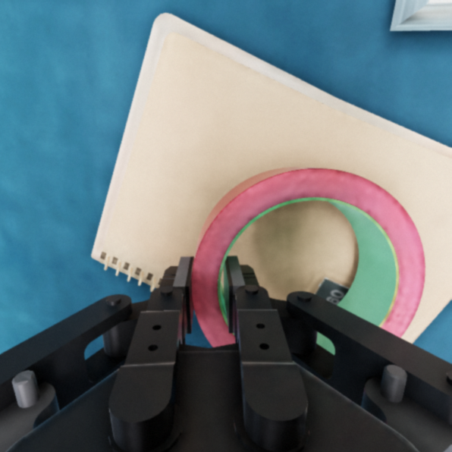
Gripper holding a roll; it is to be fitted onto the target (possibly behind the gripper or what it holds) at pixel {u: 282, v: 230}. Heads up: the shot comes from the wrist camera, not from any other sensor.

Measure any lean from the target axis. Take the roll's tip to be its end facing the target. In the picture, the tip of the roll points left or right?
left
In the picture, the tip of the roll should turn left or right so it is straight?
right
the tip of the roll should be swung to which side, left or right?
right
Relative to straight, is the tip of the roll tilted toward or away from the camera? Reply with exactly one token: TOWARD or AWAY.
AWAY
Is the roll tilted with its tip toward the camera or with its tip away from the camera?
It's tilted 5° with its tip away from the camera.
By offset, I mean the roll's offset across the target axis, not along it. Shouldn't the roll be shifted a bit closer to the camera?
Yes
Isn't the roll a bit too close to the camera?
No
